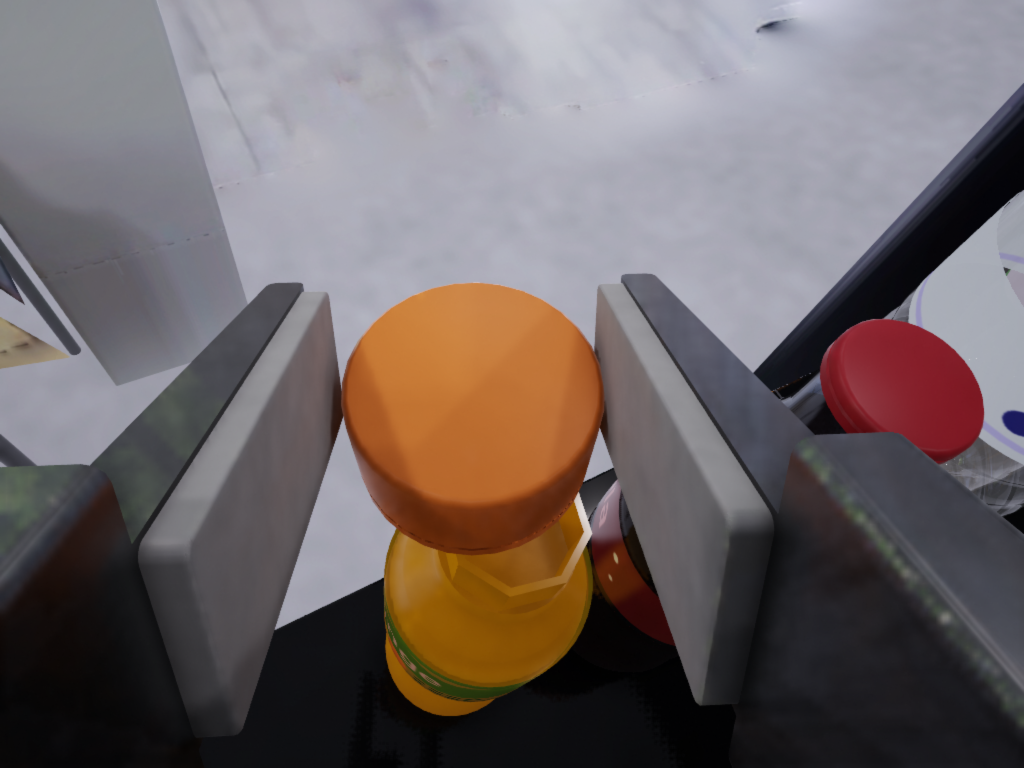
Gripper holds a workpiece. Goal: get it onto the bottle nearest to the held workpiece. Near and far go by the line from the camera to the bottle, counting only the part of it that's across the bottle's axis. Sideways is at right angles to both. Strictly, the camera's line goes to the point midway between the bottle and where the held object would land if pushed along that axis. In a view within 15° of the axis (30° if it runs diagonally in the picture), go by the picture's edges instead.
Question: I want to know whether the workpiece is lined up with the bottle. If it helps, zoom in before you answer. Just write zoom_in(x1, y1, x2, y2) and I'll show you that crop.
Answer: zoom_in(270, 250, 690, 670)
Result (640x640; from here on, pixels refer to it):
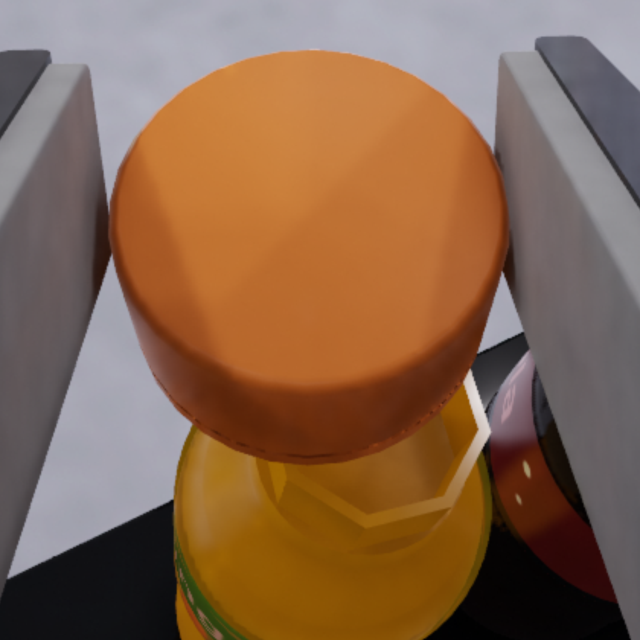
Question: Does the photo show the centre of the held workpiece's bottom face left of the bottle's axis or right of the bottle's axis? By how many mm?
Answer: left, 11.2 mm
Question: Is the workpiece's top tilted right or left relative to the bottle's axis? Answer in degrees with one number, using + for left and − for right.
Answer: 7
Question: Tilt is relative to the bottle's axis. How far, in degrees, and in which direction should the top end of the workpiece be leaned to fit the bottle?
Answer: 7° to the right
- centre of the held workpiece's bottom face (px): (311, 295)
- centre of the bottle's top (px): (379, 412)
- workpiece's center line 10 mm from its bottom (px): (311, 245)
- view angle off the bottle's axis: 20°
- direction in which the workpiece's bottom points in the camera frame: [-0.04, 0.51, 0.86]
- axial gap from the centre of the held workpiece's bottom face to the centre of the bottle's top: 29.2 mm
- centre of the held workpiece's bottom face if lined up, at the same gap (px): (431, 317)
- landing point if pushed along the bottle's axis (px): (284, 396)
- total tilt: 7°
